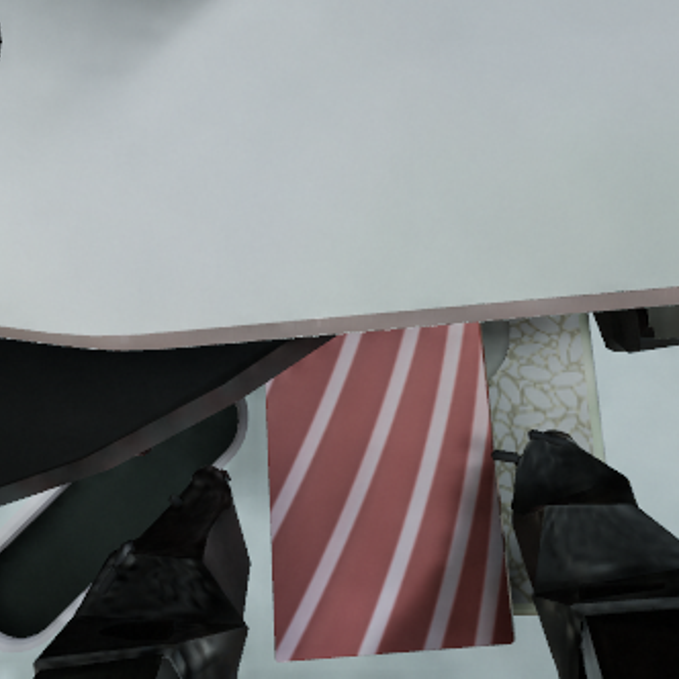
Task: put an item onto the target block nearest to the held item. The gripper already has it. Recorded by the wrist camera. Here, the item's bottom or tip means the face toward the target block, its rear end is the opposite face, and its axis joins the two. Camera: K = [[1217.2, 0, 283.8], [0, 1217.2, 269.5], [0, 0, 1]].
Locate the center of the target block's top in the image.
(446, 330)

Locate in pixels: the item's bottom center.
(381, 330)

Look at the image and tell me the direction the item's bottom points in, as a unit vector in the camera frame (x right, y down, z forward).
[0.20, 0.33, 0.92]

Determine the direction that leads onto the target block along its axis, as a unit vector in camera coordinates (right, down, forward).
[0.19, 0.24, 0.95]

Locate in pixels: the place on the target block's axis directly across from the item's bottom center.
(442, 317)

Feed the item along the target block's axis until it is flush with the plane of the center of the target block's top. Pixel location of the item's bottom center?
(388, 342)

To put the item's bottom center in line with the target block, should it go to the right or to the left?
right

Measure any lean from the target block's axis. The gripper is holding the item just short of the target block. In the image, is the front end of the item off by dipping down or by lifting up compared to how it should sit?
down

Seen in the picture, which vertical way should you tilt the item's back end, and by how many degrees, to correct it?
Down, 5°

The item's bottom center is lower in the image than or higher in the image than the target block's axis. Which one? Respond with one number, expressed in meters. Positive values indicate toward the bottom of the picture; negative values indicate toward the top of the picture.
0.0014
